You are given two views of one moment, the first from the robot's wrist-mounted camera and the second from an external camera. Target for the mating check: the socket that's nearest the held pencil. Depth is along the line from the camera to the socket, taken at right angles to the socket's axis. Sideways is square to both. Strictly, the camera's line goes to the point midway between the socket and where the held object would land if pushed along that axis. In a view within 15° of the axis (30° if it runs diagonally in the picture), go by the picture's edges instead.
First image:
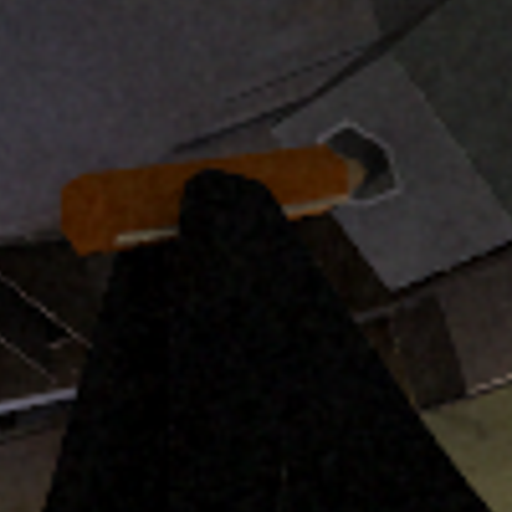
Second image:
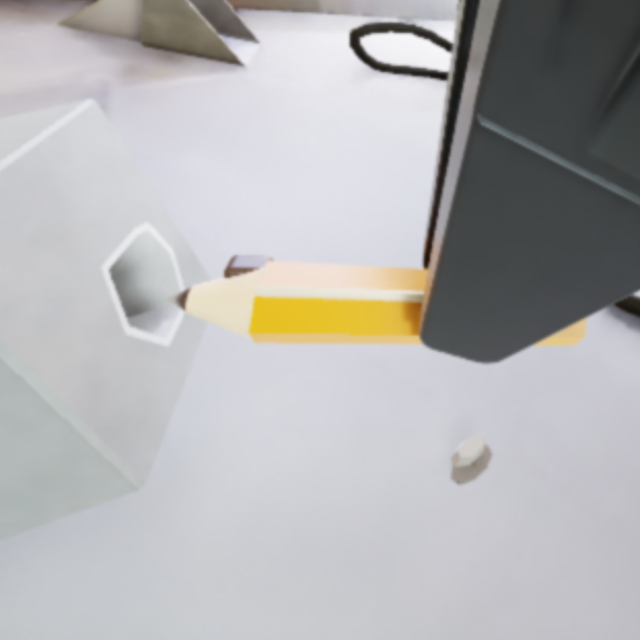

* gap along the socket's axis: 4 mm
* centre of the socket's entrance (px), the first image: (358, 166)
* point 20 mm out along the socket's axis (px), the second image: (313, 236)
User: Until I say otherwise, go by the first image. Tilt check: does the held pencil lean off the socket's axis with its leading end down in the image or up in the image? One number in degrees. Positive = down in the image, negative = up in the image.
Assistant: 22
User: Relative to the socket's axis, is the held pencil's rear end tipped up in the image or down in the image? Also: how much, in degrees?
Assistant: up, 22 deg
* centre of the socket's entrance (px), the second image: (150, 284)
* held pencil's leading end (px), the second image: (166, 298)
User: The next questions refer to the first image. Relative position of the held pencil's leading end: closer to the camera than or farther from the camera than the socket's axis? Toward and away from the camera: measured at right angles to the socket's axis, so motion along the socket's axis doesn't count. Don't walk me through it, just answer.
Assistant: closer
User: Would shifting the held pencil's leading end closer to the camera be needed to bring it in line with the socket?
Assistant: no
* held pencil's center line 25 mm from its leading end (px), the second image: (386, 305)
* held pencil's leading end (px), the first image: (368, 170)
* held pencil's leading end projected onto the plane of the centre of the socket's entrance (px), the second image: (130, 309)
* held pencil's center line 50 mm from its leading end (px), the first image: (95, 213)
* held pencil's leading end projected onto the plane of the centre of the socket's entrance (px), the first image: (381, 157)
